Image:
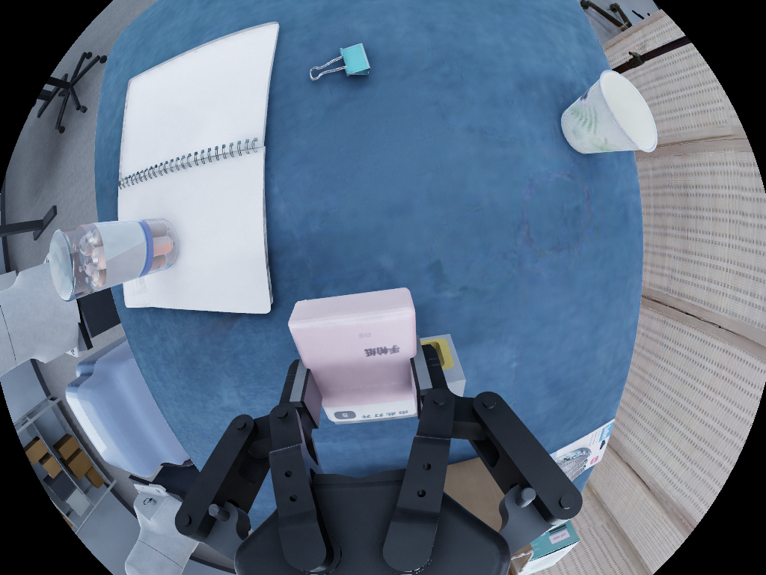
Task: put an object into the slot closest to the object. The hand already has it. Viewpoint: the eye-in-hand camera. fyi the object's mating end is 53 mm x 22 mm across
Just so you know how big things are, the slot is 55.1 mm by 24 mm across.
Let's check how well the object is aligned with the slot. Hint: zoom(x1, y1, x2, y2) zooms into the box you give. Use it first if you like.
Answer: zoom(250, 250, 560, 560)
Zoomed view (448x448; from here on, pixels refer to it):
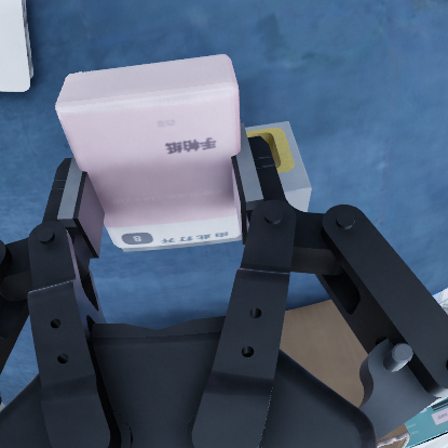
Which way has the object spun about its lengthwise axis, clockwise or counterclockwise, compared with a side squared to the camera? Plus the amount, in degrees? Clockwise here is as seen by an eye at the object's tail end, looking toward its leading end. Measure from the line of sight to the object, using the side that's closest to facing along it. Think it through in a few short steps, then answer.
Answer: Across its leading end, its midline runs from (118, 230) to (238, 218)
Square to the camera, that would run from (119, 238) to (236, 210)
So it's rolled about 10° clockwise
Final answer: clockwise, 10°
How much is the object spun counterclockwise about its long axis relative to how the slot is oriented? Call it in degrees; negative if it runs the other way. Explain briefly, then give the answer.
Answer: Across its leading end, its midline runs from (118, 230) to (238, 218)
Matched to the slot, that would run from (118, 230) to (238, 218)
So it's rolled about 0°
Final answer: 0
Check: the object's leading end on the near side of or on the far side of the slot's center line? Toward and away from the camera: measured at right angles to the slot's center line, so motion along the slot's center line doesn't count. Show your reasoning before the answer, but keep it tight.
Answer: Leading end at (177, 225), slot at (220, 157)
Gap along the axis ≈ 1.2 mm
Pushed straight in, it lands at (178, 227)
Its miss has a component of 62.4 px to the near side
Scale that way ≈ 1.79 px/mm
Offset = 62.4 / 1.79 = 34.9 mm
Final answer: near side
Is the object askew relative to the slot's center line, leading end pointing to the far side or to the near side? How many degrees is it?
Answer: near side, 5°
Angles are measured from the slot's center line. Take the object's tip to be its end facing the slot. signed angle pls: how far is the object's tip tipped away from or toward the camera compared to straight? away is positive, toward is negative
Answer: -5°
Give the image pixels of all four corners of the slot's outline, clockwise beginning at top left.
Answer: (163, 145), (271, 131), (282, 167), (164, 183)
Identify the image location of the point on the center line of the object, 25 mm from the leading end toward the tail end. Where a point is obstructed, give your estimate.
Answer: (168, 187)
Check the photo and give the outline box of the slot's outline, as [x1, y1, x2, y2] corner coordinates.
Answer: [163, 131, 282, 183]
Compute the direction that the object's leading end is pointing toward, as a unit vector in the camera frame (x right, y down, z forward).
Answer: [0.12, 0.86, 0.49]
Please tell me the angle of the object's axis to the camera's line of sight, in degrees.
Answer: 36°
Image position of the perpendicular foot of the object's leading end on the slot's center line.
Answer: (220, 155)
